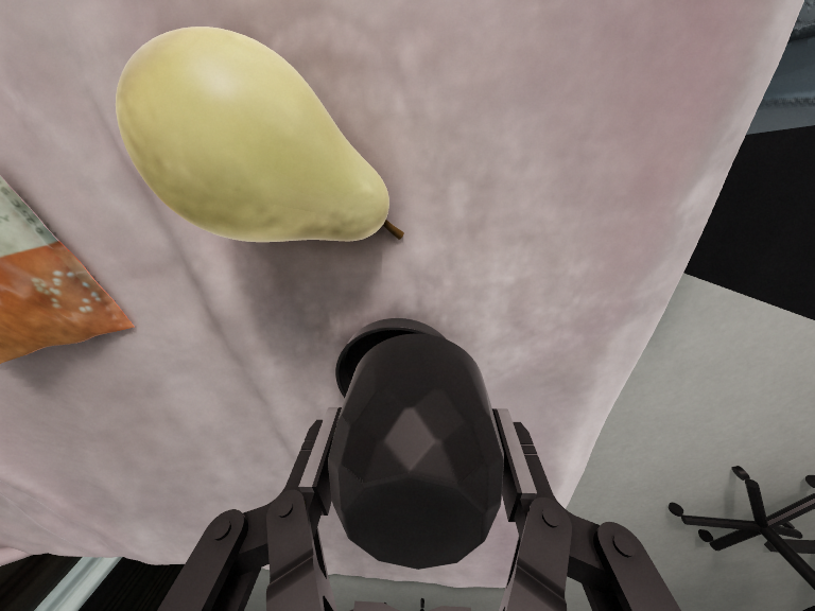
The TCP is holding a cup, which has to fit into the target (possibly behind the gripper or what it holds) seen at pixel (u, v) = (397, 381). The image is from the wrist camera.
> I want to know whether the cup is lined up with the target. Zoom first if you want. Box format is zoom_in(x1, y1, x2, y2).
zoom_in(250, 221, 640, 611)
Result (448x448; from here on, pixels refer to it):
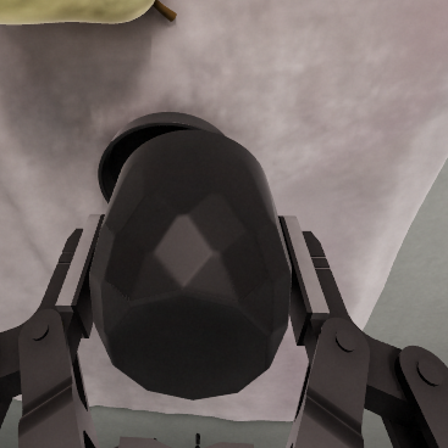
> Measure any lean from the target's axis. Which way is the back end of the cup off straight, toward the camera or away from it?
Toward the camera, by 6°.
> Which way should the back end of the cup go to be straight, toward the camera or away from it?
Away from the camera, by 6°.
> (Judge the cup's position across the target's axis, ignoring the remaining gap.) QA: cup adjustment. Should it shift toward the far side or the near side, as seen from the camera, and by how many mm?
Far side, 10.0 mm
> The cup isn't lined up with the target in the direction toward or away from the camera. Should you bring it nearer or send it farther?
Farther
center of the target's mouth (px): [169, 184]
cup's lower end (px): [192, 197]
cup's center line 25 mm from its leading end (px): [191, 236]
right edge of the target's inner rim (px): [238, 190]
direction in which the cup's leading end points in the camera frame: [0.05, -0.35, 0.94]
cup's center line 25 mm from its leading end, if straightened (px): [190, 240]
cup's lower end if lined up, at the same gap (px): [166, 209]
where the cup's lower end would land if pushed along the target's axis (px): [192, 172]
